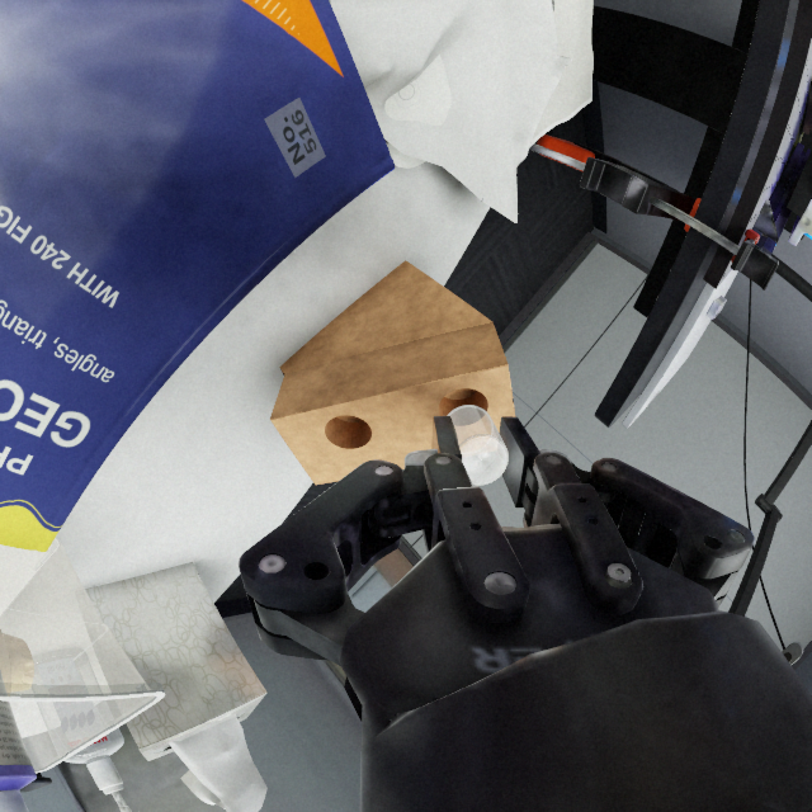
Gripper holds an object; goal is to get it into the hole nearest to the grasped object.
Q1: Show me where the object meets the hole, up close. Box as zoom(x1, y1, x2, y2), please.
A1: zoom(420, 340, 640, 560)
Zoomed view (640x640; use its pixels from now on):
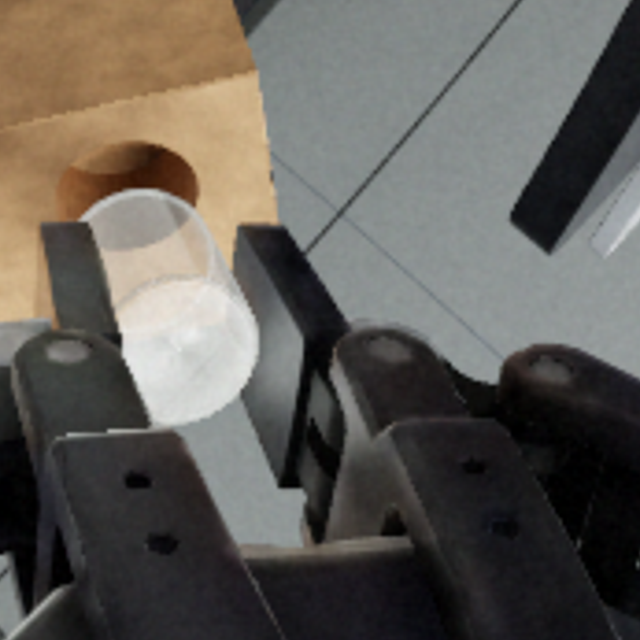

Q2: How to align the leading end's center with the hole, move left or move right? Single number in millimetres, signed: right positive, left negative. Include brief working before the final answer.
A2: Leading end at [139, 262], hole at [126, 198]
Gap along the axis ≈ 17.5 mm
Pushed straight in, it lands at [126, 188]
Its miss has a component of 1.7 px right
Scale that way ≈ 5.93 px/mm
Offset = 1.7 / 5.93 = 0.3 mm
Final answer: -0.3

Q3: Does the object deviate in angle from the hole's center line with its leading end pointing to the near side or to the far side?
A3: Far side

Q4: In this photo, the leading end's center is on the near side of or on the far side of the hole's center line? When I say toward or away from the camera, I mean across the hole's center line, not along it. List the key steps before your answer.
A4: Leading end at [139, 262], hole at [126, 198]
Gap along the axis ≈ 17.5 mm
Pushed straight in, it lands at [126, 188]
Its miss has a component of 9.6 px to the near side
Scale that way ≈ 4.4 px/mm
Offset = 9.6 / 4.4 = 2.2 mm
Final answer: Near side

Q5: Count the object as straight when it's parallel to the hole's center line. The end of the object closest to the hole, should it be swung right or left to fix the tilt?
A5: It should be swung right.

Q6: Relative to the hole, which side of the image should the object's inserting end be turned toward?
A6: Right
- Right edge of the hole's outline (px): [198, 185]
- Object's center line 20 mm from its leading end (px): [160, 310]
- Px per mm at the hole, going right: 5.9
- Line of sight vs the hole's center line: 43°
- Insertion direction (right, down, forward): [-0.01, -0.66, 0.75]
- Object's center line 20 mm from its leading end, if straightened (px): [155, 359]
